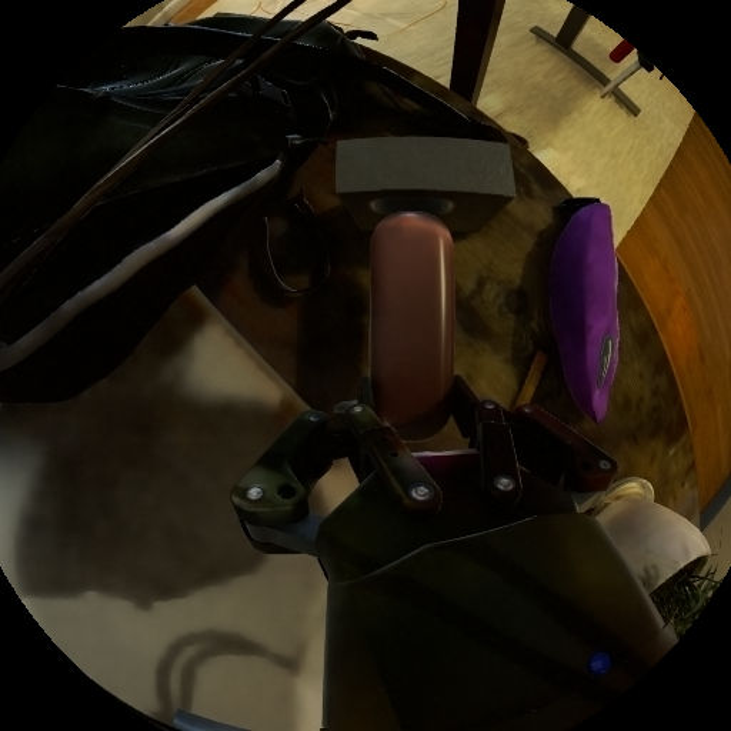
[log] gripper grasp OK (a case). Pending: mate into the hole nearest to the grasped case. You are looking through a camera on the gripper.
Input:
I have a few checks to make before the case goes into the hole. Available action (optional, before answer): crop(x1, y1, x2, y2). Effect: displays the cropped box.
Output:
crop(180, 130, 610, 560)
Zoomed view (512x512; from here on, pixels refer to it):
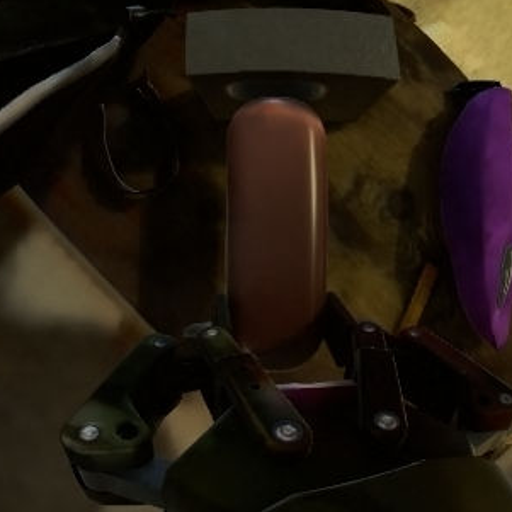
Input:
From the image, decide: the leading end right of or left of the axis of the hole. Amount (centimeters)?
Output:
0.05 cm left
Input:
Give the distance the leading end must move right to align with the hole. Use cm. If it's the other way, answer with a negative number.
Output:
0.05
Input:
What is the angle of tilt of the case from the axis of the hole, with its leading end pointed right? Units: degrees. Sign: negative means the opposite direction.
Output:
0
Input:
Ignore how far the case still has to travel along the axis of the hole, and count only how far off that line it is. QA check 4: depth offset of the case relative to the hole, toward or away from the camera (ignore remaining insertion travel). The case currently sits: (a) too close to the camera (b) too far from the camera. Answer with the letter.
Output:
a
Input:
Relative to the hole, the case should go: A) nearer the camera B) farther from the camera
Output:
B
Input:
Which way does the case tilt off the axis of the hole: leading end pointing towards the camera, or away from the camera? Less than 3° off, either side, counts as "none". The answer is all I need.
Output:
Away
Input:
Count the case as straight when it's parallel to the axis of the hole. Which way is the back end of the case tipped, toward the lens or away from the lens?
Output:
Toward the lens
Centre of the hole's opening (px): (276, 91)
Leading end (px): (275, 101)
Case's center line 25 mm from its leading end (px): (276, 145)
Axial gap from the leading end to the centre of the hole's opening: 1.10 cm
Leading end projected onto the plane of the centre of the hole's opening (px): (274, 82)
